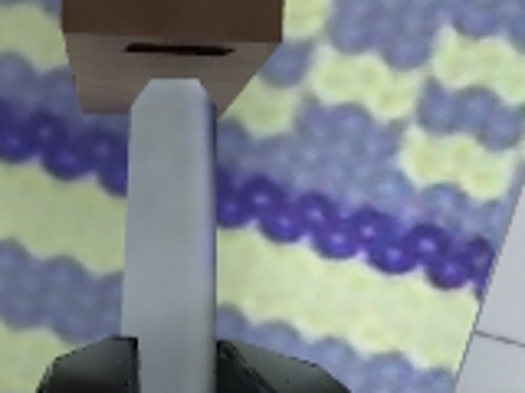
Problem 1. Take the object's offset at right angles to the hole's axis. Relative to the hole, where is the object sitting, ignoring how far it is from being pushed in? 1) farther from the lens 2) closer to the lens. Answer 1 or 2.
1

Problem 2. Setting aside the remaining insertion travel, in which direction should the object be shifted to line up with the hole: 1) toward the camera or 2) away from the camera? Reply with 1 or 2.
1

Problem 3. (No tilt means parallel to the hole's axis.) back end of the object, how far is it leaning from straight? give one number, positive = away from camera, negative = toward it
-7°

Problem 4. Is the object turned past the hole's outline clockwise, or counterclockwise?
counterclockwise

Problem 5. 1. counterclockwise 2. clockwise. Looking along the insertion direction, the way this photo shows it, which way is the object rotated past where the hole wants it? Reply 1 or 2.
1

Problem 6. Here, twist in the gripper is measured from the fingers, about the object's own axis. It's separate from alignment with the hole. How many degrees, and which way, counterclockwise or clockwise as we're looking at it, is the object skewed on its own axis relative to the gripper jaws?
11 degrees counterclockwise

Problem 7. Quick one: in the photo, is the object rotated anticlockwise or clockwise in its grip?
It's rotated anticlockwise in its grip.

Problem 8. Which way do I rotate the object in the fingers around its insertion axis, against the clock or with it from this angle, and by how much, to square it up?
With the clock, 11°
